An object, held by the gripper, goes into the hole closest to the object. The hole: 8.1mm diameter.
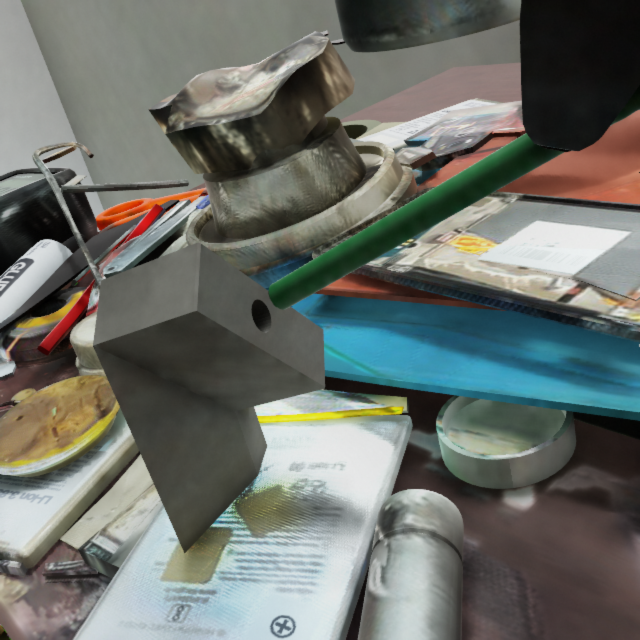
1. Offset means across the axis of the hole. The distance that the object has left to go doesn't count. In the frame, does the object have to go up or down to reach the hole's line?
It has to go down in the frame.
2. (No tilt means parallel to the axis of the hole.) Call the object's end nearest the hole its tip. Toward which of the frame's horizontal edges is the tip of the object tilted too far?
Toward the bottom edge
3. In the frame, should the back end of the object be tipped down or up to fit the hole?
down
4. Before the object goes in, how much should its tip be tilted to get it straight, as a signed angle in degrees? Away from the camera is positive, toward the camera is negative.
-3°
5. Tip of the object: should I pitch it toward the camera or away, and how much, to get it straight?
Toward, 3°
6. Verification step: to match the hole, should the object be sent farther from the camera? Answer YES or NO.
YES
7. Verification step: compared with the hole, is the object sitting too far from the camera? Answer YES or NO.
NO
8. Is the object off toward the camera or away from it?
toward
